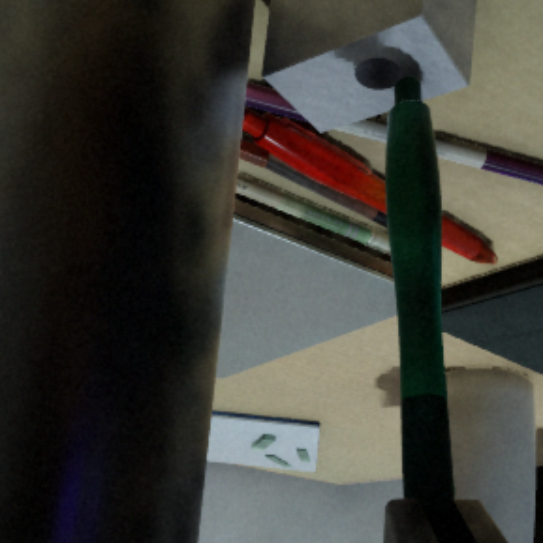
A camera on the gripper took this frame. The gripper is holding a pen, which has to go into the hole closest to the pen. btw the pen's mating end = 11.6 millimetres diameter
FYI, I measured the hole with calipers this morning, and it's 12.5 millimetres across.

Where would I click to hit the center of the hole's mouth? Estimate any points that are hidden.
(378, 74)

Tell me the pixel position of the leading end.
(407, 83)

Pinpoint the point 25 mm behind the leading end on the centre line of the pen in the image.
(411, 166)

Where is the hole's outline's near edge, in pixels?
(379, 57)

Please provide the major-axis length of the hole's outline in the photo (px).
47

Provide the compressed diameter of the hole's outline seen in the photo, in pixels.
32

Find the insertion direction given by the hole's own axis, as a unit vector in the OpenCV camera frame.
[0.11, -0.98, 0.15]

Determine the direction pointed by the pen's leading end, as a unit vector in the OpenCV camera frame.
[-0.01, -0.97, 0.24]

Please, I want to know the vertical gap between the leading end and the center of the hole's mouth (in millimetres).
1.3

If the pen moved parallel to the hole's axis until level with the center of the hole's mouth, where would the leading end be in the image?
(407, 79)

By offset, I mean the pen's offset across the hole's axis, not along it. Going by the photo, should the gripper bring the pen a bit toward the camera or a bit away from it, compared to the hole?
A bit toward the camera, 1.3 mm.

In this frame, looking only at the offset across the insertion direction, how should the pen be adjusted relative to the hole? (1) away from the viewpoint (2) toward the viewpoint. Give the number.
2

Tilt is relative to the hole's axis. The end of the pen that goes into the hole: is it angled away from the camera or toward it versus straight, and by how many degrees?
Away from the camera, 5°

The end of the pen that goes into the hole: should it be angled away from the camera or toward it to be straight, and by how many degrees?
Toward the camera, 5°

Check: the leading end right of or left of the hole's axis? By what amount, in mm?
7.9 mm right

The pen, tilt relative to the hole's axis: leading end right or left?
Left

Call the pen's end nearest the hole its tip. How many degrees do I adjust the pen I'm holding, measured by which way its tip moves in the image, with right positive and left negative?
7°

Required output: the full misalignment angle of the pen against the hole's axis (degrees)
8
